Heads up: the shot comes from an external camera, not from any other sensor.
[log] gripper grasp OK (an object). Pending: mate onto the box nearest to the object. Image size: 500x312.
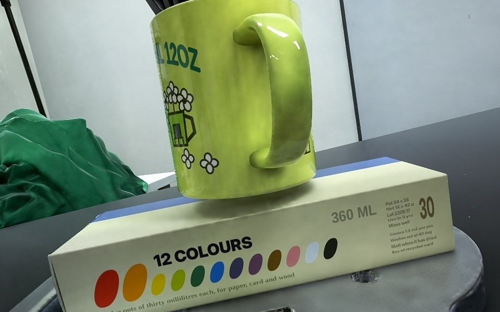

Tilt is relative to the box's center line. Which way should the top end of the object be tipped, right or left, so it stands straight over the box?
It should be tipped left.
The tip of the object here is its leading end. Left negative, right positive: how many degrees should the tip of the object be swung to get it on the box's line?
3°
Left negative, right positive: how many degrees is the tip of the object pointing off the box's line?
-3°
